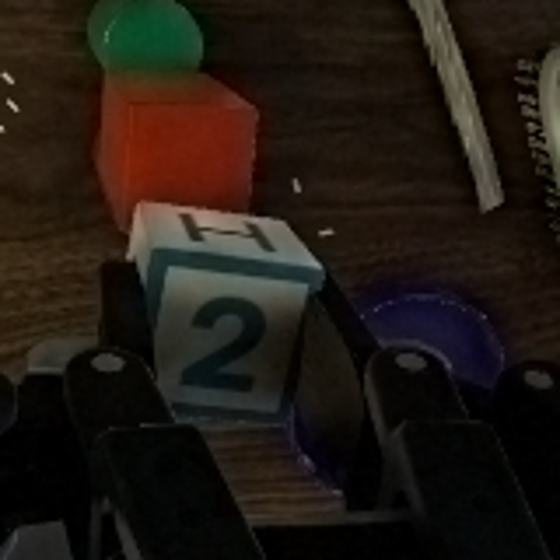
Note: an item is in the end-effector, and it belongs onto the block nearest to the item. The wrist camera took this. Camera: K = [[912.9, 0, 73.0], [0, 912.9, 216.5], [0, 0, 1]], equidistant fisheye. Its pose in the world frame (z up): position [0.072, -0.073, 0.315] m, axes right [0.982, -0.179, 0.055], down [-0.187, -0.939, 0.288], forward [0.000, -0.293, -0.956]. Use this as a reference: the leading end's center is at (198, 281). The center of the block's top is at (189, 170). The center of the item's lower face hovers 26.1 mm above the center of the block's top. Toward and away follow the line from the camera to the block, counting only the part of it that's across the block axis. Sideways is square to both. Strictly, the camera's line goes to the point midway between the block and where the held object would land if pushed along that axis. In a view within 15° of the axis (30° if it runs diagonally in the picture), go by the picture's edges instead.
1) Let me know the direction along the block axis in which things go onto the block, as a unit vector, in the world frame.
[0.00, 0.00, -1.00]
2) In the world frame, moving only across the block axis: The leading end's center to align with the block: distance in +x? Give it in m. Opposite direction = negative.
0.0052
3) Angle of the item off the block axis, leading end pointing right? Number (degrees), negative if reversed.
1
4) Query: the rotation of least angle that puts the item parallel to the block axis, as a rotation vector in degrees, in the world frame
[1, 2, 0]
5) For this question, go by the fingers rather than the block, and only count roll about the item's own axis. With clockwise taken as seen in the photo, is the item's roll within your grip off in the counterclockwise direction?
No
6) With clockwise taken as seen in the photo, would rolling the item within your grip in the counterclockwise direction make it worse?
No
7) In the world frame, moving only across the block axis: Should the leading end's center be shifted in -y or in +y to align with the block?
+y
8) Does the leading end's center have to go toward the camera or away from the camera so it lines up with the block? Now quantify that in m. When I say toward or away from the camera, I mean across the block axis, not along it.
0.0129 m toward
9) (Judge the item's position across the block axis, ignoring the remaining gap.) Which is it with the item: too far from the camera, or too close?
Too far from the camera, 12.9 mm.
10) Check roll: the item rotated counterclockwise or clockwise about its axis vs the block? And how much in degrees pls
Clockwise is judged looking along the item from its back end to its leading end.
6° clockwise
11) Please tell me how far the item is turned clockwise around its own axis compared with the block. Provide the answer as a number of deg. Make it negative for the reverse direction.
6
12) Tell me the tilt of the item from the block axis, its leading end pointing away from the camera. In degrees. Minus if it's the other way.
2
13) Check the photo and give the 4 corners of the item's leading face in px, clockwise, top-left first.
(136, 198), (286, 219), (255, 358), (111, 341)
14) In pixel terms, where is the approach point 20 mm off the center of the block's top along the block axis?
(207, 193)
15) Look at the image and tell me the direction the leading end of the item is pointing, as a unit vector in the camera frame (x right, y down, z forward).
[-0.02, -0.28, 0.96]
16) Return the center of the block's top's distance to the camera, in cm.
20.4 cm
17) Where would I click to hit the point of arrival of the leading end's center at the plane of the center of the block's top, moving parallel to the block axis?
(177, 241)
